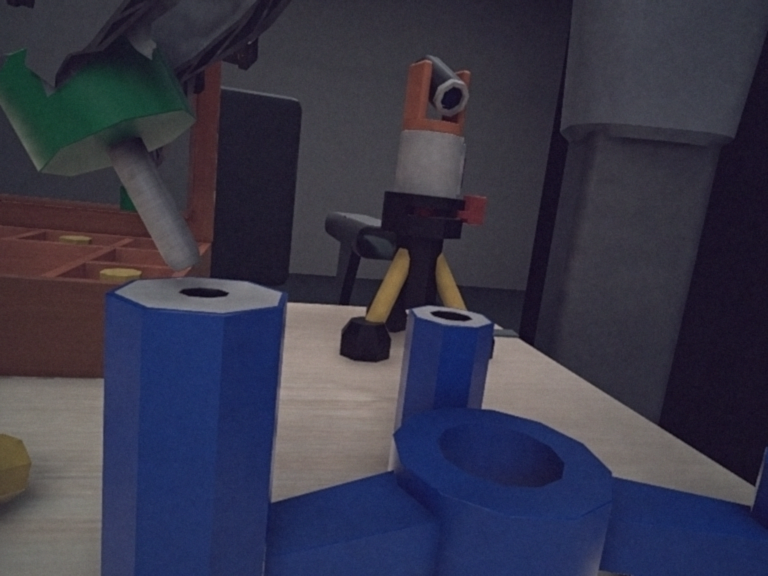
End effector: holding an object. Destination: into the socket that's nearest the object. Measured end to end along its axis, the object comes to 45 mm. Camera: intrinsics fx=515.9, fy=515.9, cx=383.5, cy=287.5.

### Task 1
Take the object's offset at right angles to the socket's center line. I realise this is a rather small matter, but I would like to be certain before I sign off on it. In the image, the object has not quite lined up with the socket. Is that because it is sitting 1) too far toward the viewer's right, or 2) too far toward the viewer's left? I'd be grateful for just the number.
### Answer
2
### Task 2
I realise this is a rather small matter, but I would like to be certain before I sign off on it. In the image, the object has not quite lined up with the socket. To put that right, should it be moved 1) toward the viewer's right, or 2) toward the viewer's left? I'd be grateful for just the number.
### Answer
1
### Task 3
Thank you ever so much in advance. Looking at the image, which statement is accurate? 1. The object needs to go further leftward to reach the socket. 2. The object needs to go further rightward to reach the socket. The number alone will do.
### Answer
2
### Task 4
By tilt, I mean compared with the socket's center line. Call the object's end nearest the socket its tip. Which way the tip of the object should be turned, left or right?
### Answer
It should be turned to the left.
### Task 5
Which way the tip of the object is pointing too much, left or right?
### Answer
It points too much to the right.
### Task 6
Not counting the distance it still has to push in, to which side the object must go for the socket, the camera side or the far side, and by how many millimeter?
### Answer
To the far side, 1.7 mm.
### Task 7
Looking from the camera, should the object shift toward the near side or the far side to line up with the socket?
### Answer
Far side
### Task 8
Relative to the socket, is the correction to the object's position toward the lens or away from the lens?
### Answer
Away from the lens
